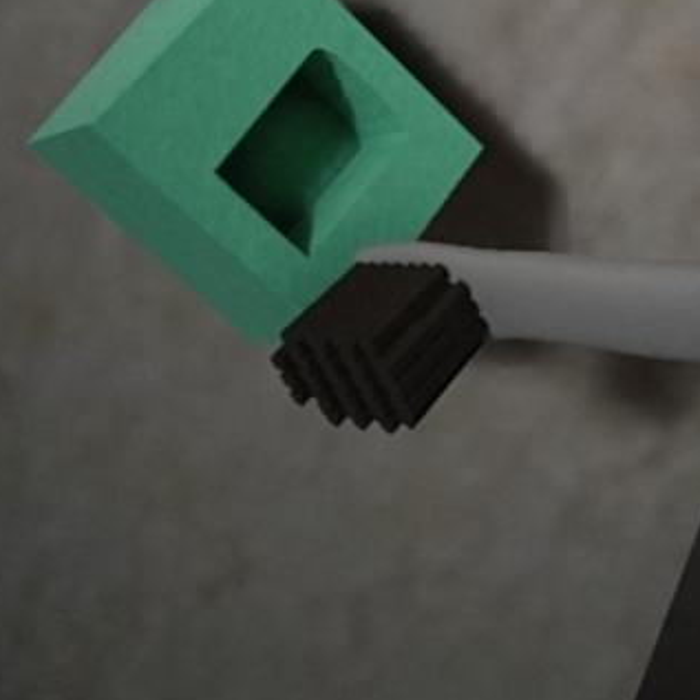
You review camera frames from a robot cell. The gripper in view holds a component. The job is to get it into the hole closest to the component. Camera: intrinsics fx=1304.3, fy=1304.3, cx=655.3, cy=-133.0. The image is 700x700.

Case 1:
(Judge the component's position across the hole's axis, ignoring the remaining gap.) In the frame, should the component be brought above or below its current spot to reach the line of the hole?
Above

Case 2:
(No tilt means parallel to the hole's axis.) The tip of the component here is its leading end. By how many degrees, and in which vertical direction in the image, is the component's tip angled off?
3° up

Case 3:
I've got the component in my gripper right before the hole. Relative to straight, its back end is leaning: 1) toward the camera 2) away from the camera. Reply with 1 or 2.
2

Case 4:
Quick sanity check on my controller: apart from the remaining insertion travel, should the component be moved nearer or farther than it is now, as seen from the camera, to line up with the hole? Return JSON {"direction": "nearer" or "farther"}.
{"direction": "farther"}

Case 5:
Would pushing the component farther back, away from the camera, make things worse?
No

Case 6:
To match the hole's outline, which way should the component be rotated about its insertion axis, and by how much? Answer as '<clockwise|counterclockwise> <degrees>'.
counterclockwise 14

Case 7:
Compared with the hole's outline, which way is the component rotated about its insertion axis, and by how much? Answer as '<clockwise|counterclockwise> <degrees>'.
clockwise 14

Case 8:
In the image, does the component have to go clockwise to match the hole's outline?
No.
